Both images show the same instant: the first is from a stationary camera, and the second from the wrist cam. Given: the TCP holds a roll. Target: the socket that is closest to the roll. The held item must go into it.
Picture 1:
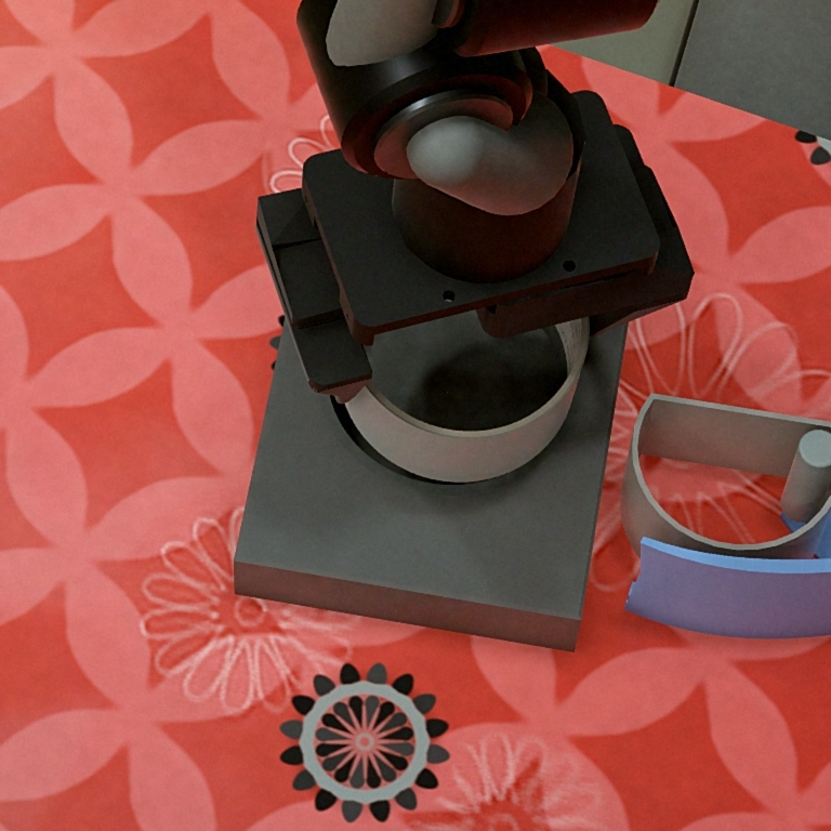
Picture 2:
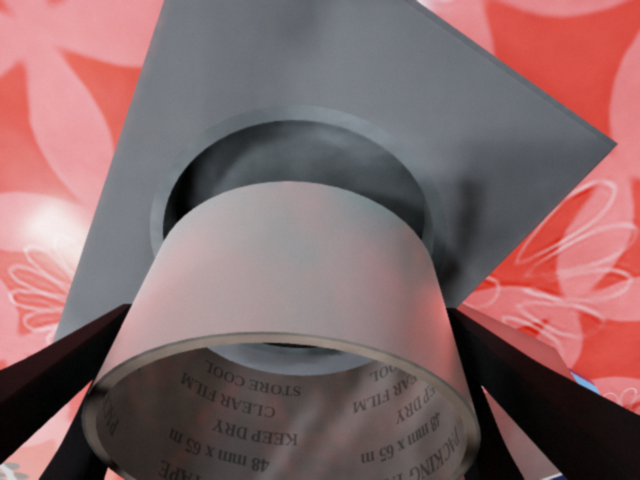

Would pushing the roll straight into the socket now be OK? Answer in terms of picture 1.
Not yet. Swing the roll's back end 6° to the far side, pivoting on its leading end. Move the roll 2.6 mm left and 6.0 mm to the far side. Then push it straight in.
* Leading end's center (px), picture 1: [457, 369]
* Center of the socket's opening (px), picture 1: [449, 374]
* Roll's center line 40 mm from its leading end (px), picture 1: [465, 328]
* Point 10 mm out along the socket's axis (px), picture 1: [450, 361]
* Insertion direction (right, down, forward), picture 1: [-0.04, 0.44, 0.90]
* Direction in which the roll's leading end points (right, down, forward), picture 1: [-0.06, 0.34, 0.94]
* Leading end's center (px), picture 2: [296, 300]
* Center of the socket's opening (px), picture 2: [298, 253]
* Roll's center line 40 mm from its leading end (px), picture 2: [284, 432]
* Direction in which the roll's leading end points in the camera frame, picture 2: [0.02, -0.62, 0.78]
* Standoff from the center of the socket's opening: 15.8 mm
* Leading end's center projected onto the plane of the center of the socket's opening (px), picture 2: [298, 269]
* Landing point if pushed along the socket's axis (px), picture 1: [455, 389]
